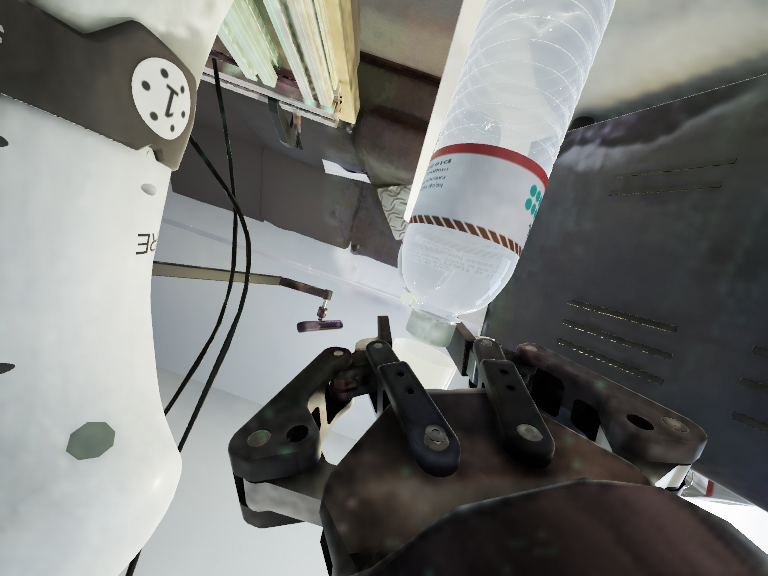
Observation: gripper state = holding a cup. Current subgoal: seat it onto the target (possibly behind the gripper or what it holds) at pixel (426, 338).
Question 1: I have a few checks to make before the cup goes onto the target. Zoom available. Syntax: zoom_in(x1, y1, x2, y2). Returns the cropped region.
zoom_in(370, 300, 480, 410)
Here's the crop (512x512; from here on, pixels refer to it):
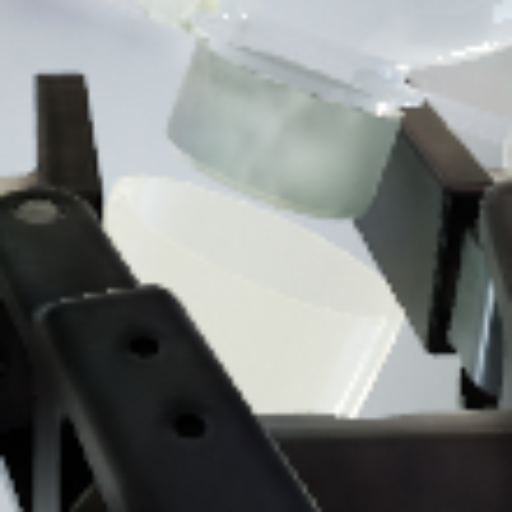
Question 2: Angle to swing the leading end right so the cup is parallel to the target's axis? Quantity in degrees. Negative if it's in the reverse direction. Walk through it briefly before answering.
Leading end at [256, 240]
10 mm back along its center line: [228, 312]
If it were straight, that would be at [230, 312]
The difference has a component of 2.4 px left
At about 8.01 px/mm, that's 2.4 / 8.01 = 0.3 mm
Its tail end leans asin(0.3 / 10) = 2° that way, so its leading end points right
Answer: -2
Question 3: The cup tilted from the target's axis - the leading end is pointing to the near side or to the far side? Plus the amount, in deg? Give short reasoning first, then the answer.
Leading end at [256, 240]
10 mm back along its center line: [228, 312]
If it were straight, that would be at [230, 312]
The difference has a component of 0.7 px to the near side
At about 2.55 px/mm, that's 0.7 / 2.55 = 0.3 mm
Its tail end leans asin(0.3 / 10) = 2° that way, so its leading end points to the far side
Answer: Far side, 2°
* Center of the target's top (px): [262, 178]
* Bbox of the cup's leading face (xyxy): [113, 173, 406, 320]
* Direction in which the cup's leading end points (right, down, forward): [0.35, -0.93, -0.07]
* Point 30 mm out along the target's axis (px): [185, 392]
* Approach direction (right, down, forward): [0.32, -0.94, -0.09]
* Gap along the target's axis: 7.7 mm
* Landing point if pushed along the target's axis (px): [277, 185]
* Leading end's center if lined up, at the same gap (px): [242, 234]
